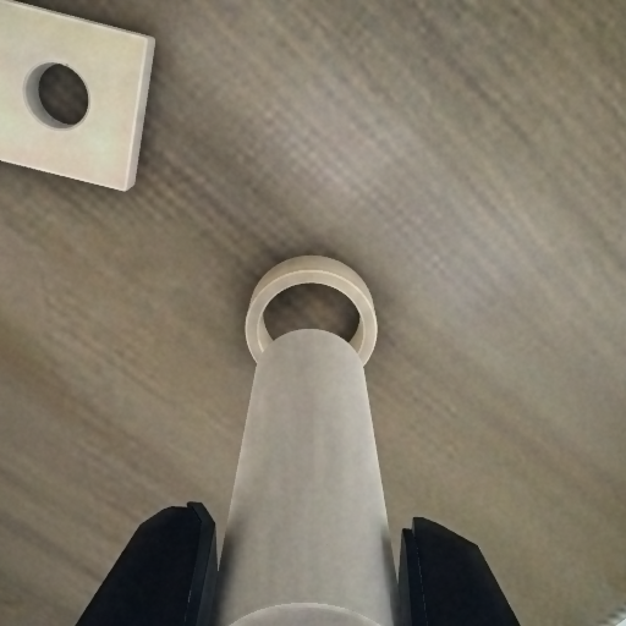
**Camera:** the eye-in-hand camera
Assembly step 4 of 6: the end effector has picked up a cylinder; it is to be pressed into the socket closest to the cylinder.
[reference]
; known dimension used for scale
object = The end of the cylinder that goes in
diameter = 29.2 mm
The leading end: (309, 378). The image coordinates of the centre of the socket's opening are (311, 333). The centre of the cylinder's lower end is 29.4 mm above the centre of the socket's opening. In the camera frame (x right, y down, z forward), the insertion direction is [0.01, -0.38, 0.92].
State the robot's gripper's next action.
It's lined up and straight, so push it straight in.

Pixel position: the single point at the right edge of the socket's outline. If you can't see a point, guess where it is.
(364, 335)

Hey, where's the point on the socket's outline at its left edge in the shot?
(257, 331)

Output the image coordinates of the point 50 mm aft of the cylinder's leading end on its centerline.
(307, 499)

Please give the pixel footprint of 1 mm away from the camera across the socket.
3.0

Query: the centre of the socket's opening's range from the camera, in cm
19.9 cm

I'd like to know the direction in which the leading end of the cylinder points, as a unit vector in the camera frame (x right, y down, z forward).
[0.01, -0.38, 0.93]

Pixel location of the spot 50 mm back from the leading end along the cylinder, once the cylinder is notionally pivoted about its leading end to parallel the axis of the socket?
(305, 500)

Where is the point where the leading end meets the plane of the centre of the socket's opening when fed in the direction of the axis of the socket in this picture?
(311, 333)

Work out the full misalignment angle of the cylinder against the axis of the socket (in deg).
0.5°
